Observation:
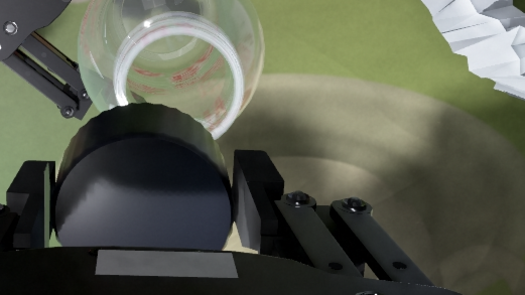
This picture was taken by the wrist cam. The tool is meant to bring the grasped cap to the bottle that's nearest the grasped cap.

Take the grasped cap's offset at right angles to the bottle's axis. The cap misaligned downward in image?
Yes

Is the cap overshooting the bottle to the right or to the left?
left

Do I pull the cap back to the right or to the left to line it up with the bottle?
right

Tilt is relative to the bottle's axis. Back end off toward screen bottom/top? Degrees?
Toward screen bottom, 8°
